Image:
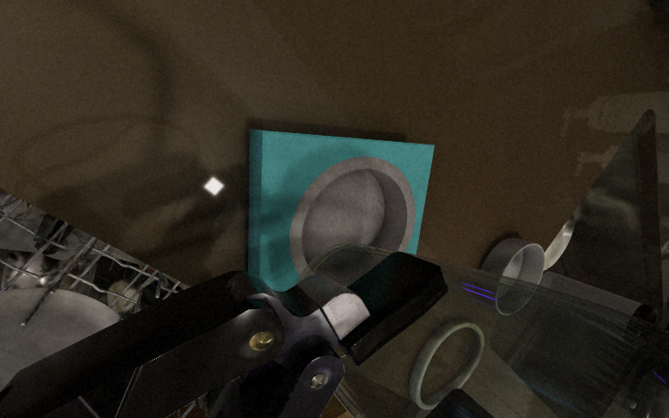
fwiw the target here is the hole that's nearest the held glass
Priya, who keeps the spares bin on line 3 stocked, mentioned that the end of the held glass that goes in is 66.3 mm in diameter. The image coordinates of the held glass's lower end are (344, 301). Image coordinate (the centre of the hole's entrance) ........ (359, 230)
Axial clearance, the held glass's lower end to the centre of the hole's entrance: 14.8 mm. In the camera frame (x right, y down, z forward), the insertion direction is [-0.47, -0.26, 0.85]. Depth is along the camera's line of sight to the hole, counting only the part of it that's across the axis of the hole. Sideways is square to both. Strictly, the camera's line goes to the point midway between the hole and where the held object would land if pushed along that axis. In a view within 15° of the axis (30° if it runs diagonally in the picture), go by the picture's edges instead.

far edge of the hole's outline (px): (391, 260)
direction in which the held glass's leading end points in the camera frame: [-0.52, -0.06, 0.85]

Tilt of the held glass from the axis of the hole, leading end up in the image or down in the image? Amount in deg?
down, 11°

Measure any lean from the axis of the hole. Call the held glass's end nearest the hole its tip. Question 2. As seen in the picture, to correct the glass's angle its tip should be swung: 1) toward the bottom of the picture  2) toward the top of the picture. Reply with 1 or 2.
2
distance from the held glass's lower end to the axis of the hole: 37.3 mm
